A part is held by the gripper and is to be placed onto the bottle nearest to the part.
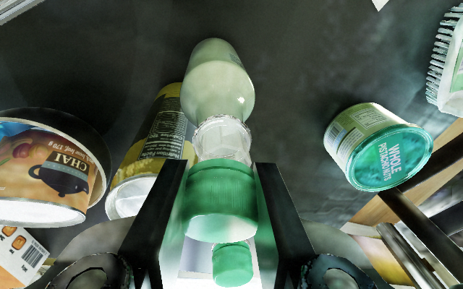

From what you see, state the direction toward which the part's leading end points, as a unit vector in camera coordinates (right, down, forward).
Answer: [0.00, -0.73, 0.68]
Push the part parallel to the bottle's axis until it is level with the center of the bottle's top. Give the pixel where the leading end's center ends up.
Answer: (220, 167)
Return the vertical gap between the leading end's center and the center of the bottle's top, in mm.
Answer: 6.9
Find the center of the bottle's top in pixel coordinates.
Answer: (224, 166)
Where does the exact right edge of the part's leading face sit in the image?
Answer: (255, 179)
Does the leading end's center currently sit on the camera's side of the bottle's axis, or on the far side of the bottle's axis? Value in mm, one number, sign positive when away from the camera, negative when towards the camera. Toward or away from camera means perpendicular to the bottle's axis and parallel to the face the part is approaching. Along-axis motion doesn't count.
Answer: 0.3
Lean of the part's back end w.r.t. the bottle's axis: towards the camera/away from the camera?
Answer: away
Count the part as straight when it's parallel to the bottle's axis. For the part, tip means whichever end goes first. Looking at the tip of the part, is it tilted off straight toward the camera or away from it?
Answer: Toward
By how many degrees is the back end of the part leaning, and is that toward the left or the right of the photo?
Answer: 5.4°, toward the left.
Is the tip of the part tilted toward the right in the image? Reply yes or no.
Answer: yes
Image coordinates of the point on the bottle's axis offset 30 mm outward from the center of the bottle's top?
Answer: (231, 237)
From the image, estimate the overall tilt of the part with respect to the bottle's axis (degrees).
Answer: 13.8
